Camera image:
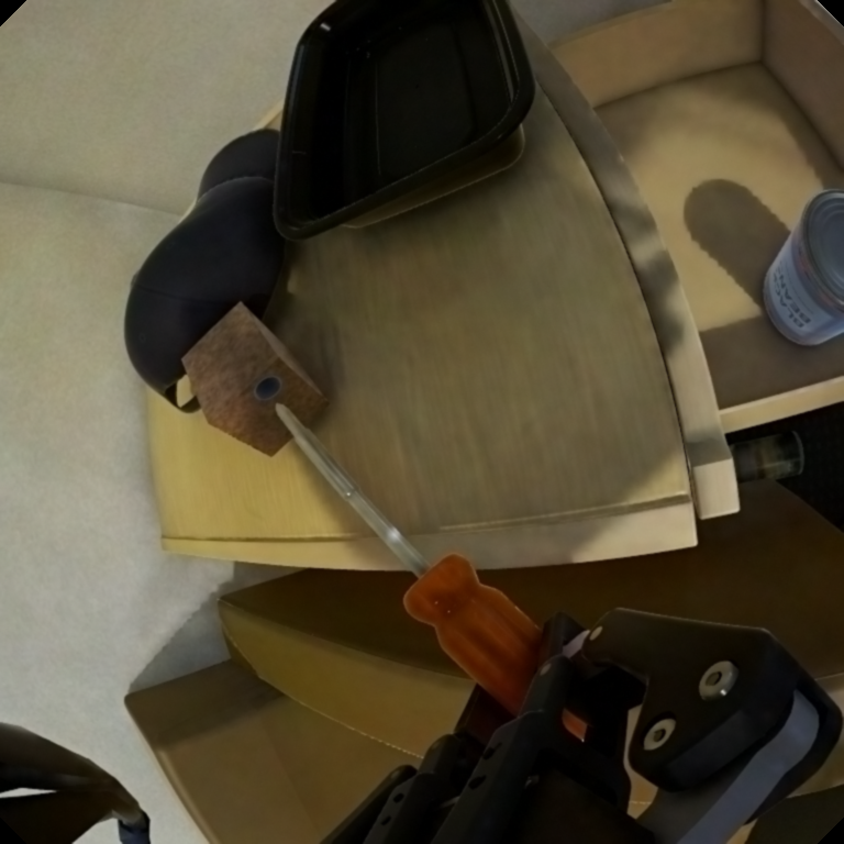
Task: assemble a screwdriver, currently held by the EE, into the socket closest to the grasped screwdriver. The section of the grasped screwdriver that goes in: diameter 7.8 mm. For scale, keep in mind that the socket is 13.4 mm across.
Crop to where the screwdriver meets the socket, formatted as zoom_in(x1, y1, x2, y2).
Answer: zoom_in(220, 330, 350, 460)
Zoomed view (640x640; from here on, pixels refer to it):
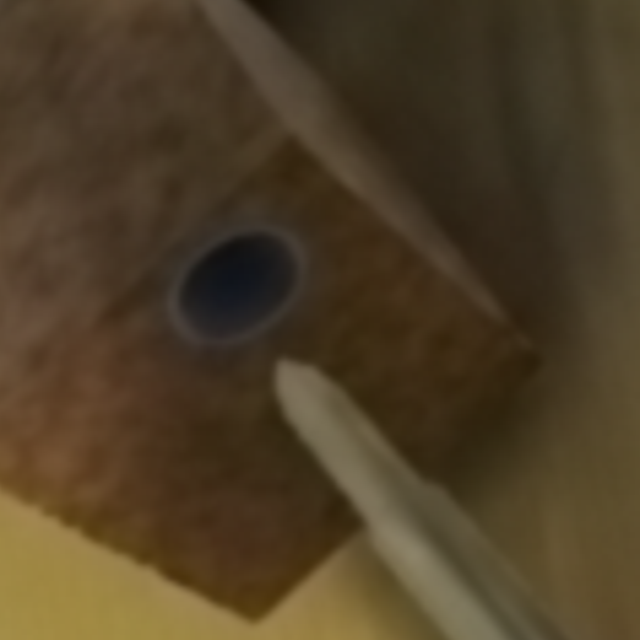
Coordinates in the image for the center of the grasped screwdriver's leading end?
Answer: (281, 363)
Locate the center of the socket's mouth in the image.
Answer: (238, 286)
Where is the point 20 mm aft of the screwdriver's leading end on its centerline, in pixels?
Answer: (396, 502)
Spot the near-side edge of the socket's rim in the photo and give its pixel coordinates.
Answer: (213, 247)
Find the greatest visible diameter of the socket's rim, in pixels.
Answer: 133 px
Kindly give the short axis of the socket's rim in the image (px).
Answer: 89 px
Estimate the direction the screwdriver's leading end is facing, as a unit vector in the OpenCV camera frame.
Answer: [-0.68, -0.63, 0.37]
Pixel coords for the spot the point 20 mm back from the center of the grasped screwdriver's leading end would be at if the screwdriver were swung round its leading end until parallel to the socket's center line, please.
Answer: (378, 510)
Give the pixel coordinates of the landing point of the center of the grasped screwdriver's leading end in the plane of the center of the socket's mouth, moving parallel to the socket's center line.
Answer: (215, 259)
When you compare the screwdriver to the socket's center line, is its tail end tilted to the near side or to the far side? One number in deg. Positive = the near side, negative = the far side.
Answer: -2
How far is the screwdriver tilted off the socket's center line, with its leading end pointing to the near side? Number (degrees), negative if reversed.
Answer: 2
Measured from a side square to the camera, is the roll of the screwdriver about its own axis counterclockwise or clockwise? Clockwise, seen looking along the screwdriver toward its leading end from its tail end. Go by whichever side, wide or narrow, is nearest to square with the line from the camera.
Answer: Counterclockwise
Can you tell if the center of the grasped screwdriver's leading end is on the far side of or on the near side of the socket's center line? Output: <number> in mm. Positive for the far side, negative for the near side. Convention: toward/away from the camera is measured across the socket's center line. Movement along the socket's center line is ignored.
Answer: -5
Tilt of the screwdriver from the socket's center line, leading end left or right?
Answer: Left
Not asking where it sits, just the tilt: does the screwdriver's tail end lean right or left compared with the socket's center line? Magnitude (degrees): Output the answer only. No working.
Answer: Right, 5 degrees
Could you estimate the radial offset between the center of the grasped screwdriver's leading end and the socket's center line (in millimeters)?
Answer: 5 mm
